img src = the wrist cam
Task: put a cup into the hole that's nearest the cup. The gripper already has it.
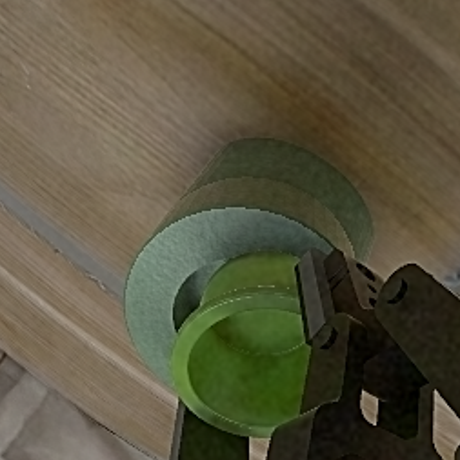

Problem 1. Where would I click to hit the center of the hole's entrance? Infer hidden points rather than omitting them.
[240, 321]

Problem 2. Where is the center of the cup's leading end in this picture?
[265, 304]

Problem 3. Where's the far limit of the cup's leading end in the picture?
[254, 353]

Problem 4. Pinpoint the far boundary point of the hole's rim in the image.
[230, 375]

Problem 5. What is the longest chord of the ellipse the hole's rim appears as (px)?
139 px

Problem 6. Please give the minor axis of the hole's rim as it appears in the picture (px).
118 px

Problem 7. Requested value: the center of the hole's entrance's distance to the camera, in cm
19.0 cm

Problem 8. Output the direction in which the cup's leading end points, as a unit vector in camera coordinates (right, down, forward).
[0.01, -0.32, 0.95]

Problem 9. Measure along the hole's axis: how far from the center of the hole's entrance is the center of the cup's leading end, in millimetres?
4.8 mm

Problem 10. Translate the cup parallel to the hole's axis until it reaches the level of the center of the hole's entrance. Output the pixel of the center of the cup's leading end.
[266, 297]

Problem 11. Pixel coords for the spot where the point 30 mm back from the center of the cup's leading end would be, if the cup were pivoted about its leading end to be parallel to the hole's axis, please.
[257, 356]

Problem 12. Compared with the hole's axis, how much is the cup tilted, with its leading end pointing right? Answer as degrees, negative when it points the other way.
-5

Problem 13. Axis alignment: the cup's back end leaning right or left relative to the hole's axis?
Right

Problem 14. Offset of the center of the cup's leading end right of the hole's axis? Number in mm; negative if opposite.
7.0

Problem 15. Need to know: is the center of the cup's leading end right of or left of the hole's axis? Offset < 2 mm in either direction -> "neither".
Right

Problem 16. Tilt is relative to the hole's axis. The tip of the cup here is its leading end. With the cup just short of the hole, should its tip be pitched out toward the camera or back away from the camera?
Back away from the camera

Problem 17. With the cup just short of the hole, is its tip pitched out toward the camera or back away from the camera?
Out toward the camera

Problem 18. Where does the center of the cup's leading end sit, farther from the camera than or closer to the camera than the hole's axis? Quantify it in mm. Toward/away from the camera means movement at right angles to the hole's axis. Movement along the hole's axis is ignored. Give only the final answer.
Closer, 10.9 mm

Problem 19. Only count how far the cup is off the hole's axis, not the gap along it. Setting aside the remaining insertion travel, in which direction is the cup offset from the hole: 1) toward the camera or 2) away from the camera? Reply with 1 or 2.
1
